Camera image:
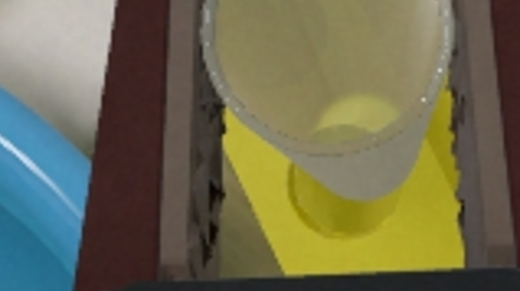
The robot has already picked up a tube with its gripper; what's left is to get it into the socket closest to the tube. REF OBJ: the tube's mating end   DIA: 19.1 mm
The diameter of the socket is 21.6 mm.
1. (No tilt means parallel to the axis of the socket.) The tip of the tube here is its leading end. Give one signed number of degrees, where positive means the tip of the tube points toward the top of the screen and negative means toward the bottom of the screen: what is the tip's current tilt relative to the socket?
-2

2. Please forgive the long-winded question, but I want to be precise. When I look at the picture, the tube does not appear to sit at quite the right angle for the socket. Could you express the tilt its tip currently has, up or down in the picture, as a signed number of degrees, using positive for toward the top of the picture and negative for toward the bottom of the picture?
-2°

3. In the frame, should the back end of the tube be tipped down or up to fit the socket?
down

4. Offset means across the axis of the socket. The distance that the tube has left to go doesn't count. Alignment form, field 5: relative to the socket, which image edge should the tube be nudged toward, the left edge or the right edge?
Left edge

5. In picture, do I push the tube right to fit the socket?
No

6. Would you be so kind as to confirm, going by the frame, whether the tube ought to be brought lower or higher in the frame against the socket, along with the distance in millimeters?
Lower, 7 mm

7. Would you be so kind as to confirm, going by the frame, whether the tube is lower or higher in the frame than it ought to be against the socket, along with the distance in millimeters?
Higher, 7 mm
